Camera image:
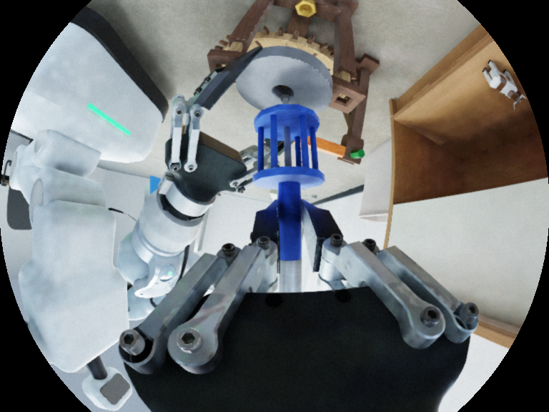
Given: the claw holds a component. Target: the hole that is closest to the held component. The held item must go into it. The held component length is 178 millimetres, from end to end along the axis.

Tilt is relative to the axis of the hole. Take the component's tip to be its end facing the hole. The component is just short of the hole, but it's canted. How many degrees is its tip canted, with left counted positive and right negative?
+12°
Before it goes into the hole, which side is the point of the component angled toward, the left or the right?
It's angled toward the left.
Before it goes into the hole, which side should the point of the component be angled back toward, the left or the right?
It should be angled back toward the right.
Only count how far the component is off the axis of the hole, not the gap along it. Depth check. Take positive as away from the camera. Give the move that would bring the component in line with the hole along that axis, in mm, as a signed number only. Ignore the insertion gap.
-2
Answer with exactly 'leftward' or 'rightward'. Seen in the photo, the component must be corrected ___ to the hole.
leftward
